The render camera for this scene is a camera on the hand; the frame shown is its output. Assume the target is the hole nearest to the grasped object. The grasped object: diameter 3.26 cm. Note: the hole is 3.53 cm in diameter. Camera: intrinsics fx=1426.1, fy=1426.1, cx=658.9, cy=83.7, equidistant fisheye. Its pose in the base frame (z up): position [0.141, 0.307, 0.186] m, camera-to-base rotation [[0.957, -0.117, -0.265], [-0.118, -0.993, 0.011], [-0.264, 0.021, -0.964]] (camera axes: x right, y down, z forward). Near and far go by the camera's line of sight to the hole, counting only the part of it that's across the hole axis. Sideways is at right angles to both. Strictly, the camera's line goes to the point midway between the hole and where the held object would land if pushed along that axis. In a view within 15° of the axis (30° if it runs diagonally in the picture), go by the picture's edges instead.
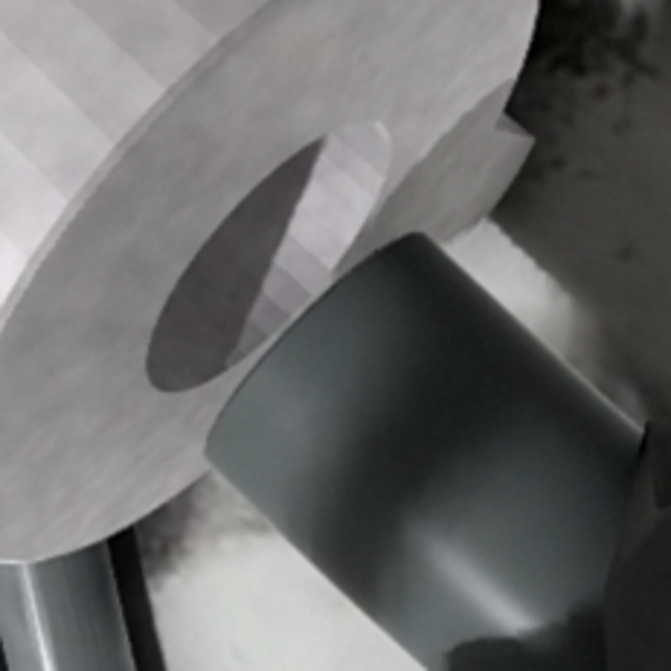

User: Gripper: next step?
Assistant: Swing the grasped object's rear end 2° up in the image and 5° closer to the camera, pivoting on its leading end. Shift the grasped object 3.7 mm up in the image and 4.7 mm closer to the camera. Then slide it straight in.
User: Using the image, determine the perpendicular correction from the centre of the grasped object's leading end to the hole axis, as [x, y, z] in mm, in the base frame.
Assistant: [3.7, 3.9, 2.5]
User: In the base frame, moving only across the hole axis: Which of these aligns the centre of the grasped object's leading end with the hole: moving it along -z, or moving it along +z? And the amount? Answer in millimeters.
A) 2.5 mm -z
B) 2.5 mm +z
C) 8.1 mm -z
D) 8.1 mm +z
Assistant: B
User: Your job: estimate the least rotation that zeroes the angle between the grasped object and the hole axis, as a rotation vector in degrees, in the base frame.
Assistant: [-2, -2, 4]
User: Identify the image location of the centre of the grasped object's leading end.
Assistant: (314, 346)
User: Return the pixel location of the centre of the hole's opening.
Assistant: (273, 260)
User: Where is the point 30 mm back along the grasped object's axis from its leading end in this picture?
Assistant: (531, 547)
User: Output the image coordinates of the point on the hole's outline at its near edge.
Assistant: (227, 215)
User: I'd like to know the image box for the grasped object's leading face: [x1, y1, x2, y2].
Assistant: [200, 229, 423, 459]
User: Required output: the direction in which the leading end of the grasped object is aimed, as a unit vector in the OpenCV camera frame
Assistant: [-0.75, -0.65, 0.13]
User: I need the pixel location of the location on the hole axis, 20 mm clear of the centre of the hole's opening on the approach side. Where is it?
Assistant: (419, 389)
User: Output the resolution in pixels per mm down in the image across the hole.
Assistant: 9.8
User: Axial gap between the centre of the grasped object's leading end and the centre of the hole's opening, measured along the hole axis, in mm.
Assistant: 7.9 mm
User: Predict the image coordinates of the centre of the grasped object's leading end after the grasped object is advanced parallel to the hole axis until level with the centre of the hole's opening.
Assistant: (260, 297)
